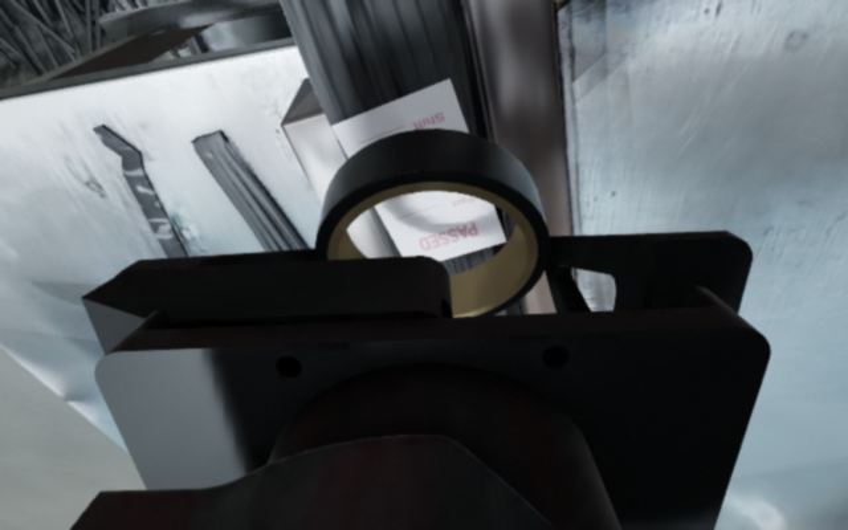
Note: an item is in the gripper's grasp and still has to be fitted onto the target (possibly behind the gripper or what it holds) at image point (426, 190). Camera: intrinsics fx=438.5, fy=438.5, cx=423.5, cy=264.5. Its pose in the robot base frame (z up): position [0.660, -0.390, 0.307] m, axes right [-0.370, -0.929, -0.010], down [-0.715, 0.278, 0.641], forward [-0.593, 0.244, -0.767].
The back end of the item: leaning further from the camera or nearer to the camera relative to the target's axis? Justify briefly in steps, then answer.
Leading end at (431,222)
10 mm back along its center line: (431,240)
If it were straight, that would be at (431,237)
The difference has a component of 3.3 px further from the camera
At about 2.12 px/mm, that's 3.3 / 2.12 = 1.6 mm
Its back end leans asin(1.6 / 10) = 9° that way, so its leading end points nearer to the camera
Answer: Further
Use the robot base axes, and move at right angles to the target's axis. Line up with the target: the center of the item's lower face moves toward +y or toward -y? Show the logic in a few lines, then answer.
Move to the right ≈ -2.0 mm, along [-0.37, -0.93, 0.00]
Move further from the camera ≈ 10.6 mm, along [-0.93, 0.37, 0.00]
y: -2.0 × -0.93 + 10.6 × 0.37 = 5.8 mm
Answer: +y
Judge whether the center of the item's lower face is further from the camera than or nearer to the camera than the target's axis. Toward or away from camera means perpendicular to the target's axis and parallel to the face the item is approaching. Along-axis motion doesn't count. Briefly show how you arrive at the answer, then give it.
Leading end at (431,222), target at (426,190)
Gap along the axis ≈ 43.3 mm
Pushed straight on, it lands at (430,170)
Its miss has a component of 19.7 px nearer to the camera
Scale that way ≈ 1.86 px/mm
Offset = 19.7 / 1.86 = 10.6 mm
Answer: Nearer
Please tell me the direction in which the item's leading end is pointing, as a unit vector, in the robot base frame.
[0.15, -0.04, -0.99]
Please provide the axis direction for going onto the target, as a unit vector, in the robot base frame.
[0.00, 0.00, -1.00]
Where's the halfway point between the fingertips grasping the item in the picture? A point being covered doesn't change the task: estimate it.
(433,259)
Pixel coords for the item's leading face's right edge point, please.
(537,220)
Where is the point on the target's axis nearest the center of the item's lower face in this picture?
(426,243)
